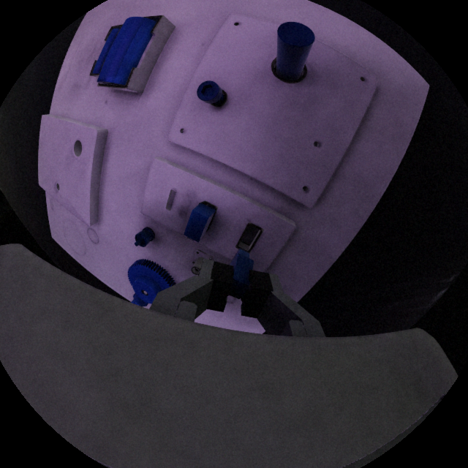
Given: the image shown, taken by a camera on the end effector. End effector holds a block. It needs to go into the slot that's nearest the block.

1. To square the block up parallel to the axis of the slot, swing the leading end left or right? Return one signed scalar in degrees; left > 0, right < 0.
-8
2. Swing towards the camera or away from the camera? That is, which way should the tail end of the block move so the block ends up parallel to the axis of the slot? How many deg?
6° away
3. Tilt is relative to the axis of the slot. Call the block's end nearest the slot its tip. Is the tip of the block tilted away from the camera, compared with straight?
Yes
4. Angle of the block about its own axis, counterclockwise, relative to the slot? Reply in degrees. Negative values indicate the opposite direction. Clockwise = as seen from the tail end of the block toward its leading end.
-3
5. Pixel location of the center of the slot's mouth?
(249, 238)
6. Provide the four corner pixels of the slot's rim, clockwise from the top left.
(249, 224), (261, 230), (248, 251), (237, 246)
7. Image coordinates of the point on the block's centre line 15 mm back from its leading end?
(236, 276)
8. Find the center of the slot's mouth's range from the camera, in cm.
13.4 cm
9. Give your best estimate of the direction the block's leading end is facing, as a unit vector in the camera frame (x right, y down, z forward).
[0.02, -0.38, 0.92]
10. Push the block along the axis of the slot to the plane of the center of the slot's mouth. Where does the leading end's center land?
(244, 237)
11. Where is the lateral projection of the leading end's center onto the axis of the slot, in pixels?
(242, 262)
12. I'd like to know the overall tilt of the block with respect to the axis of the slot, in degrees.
11
